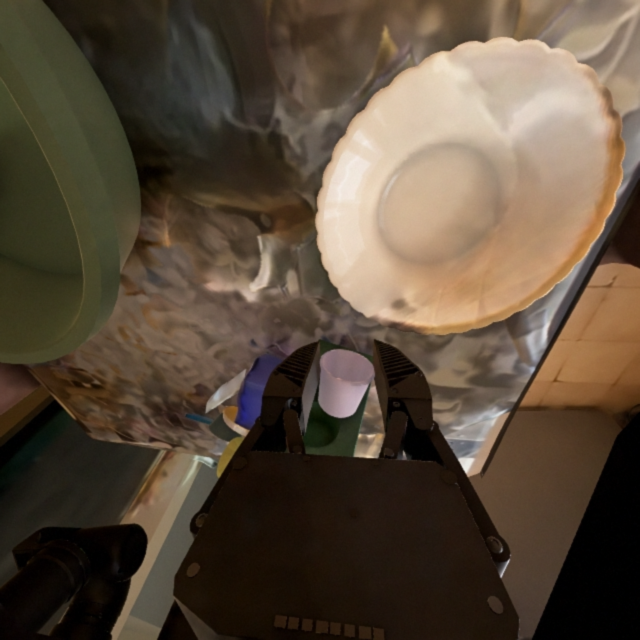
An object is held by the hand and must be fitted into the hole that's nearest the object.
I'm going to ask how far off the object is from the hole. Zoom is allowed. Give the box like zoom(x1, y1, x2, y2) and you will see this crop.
zoom(260, 330, 430, 500)
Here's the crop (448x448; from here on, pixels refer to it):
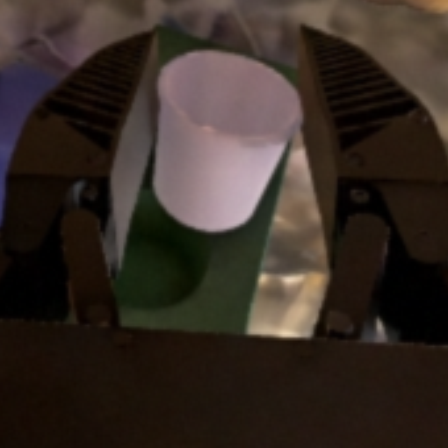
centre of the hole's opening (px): [143, 244]
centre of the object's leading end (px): [203, 194]
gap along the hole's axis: 4.0 mm
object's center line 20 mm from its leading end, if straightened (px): [215, 150]
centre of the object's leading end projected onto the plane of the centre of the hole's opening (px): [201, 203]
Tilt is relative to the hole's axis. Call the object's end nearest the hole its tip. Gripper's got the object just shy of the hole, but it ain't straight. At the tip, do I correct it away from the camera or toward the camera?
Away
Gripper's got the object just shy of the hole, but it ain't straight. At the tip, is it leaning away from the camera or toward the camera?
Toward
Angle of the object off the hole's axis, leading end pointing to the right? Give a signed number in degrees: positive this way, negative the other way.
-1
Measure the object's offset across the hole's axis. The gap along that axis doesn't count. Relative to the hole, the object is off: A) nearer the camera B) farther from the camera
B
